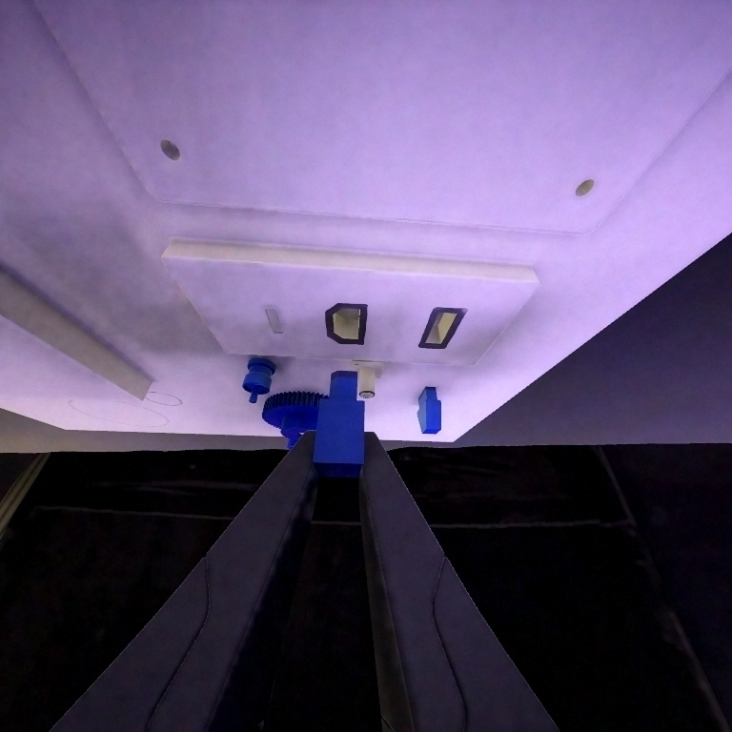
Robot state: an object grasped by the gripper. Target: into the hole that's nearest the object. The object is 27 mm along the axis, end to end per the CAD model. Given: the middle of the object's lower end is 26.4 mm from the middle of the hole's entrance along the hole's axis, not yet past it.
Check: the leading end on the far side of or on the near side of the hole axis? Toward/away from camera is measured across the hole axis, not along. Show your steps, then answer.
Leading end at (343, 383), hole at (346, 325)
Gap along the axis ≈ 26.4 mm
Pushed straight in, it lands at (348, 322)
Its miss has a component of 3.5 px to the near side
Scale that way ≈ 1.74 px/mm
Offset = 3.5 / 1.74 = 2.0 mm
So: near side

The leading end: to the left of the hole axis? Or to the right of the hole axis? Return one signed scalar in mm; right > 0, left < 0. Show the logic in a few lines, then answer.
Leading end at (343, 383), hole at (346, 325)
Gap along the axis ≈ 26.4 mm
Pushed straight in, it lands at (348, 322)
Its miss has a component of 1.6 px right
Scale that way ≈ 2.61 px/mm
Offset = 1.6 / 2.61 = 0.6 mm
So: 0.6

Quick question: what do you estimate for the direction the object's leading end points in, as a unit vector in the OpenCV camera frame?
[0.01, -0.85, 0.53]

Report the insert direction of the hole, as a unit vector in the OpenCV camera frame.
[0.01, -0.85, 0.53]

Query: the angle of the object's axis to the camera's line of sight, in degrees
62
